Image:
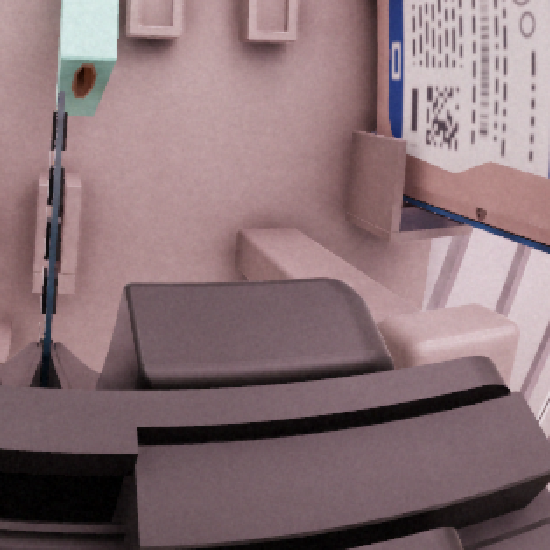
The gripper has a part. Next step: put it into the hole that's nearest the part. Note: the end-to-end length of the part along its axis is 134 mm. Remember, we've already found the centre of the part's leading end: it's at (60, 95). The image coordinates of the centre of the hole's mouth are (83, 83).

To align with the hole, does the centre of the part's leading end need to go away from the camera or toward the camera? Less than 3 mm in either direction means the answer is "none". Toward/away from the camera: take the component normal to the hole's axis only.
none

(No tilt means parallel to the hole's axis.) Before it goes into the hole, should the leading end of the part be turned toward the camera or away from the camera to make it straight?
away

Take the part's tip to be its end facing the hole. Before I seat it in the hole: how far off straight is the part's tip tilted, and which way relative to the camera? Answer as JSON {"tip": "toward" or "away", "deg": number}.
{"tip": "toward", "deg": 8}
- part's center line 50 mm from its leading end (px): (49, 297)
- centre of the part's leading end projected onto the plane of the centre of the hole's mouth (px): (61, 82)
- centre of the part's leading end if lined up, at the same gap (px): (82, 95)
